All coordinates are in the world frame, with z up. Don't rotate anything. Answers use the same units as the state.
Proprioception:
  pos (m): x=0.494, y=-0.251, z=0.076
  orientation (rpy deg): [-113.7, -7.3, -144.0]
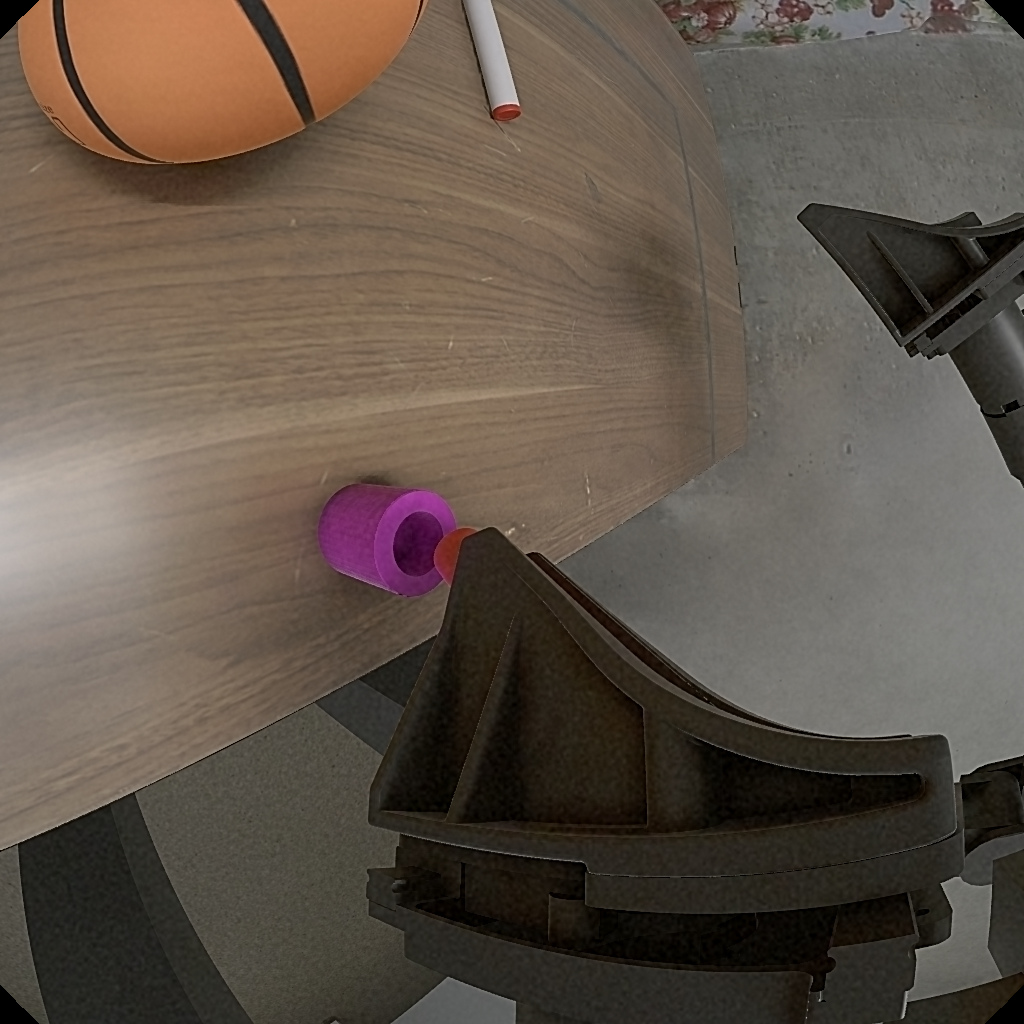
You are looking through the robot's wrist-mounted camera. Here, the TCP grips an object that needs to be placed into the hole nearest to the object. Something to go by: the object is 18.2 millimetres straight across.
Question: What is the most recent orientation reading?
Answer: [-113.7, -7.3, -144.0]
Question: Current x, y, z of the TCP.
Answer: x=0.494, y=-0.251, z=0.076
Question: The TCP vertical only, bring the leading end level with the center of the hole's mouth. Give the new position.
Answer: x=0.494, y=-0.251, z=0.057
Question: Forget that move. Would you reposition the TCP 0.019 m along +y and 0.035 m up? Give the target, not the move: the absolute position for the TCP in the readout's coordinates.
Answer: x=0.494, y=-0.232, z=0.111
